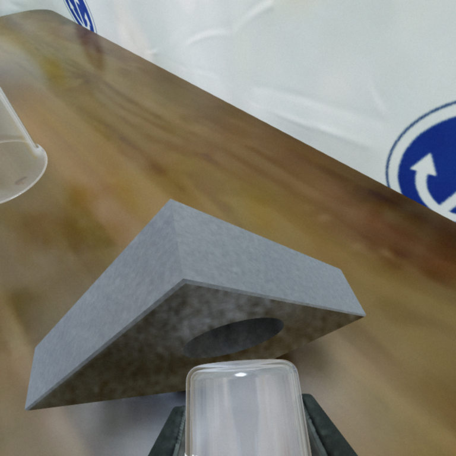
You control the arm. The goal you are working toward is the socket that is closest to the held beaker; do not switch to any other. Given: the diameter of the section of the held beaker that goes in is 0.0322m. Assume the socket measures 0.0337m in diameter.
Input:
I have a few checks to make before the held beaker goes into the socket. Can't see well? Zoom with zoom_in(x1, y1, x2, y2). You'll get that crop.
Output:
zoom_in(110, 206, 360, 456)
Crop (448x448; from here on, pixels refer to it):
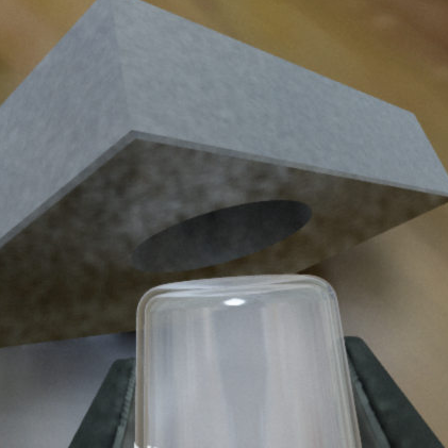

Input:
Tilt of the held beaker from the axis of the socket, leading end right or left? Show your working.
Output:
Leading end at (235,282)
10 mm back along its center line: (240,353)
If it were straight, that would be at (252,350)
The difference has a component of 12.3 px left
At about 6.47 px/mm, that's 12.3 / 6.47 = 1.9 mm
Its tail end leans asin(1.9 / 10) = 11° that way, so its leading end points right
So: right

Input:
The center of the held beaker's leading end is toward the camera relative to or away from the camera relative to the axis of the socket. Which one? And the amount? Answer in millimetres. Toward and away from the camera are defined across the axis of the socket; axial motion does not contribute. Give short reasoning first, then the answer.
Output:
Leading end at (235,282), socket at (222,239)
Gap along the axis ≈ 7.8 mm
Pushed straight in, it lands at (223,235)
Its miss has a component of 4.5 px toward the camera
Scale that way ≈ 1.56 px/mm
Offset = 4.5 / 1.56 = 2.9 mm
So: 2.9 mm toward

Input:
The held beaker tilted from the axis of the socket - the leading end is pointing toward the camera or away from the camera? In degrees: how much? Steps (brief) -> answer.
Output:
If it were straight, the held beaker would be seen about 80° from end-on
It's seen about 86° from end-on
Its tail end leans 86 - 80 = 6° away from the camera, so its leading end points toward the camera
So: 6° toward
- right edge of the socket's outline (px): (312,214)
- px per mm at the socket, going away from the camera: 1.5
